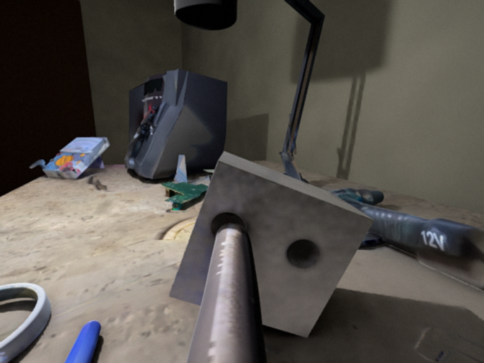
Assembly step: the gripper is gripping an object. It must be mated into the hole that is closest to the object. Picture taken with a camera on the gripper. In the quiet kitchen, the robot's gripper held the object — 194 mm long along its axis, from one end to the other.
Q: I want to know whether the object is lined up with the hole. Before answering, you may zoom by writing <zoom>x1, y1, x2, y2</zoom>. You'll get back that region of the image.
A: <zoom>110, 123, 350, 363</zoom>
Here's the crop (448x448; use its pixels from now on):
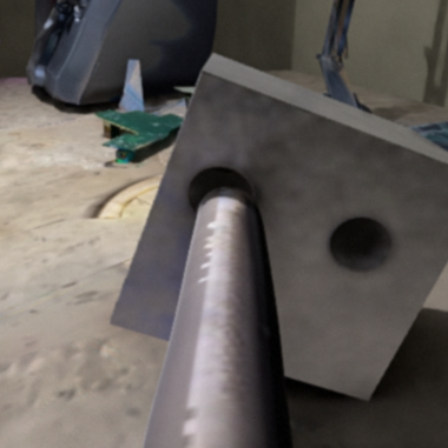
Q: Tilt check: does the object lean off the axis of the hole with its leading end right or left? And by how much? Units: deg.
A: 0 degrees
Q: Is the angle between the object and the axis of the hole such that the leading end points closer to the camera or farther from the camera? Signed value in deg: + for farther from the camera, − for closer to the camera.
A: +6
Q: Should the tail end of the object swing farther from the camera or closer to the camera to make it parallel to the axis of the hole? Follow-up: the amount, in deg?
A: 6 degrees farther
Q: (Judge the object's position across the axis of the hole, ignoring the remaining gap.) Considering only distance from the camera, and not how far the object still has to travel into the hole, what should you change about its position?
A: Move it closer to the camera
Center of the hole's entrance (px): (220,196)
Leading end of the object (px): (229,214)
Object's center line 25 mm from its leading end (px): (228,258)
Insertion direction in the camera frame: [-0.02, -0.23, 0.97]
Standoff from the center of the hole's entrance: 1 mm
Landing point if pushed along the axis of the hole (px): (229,212)
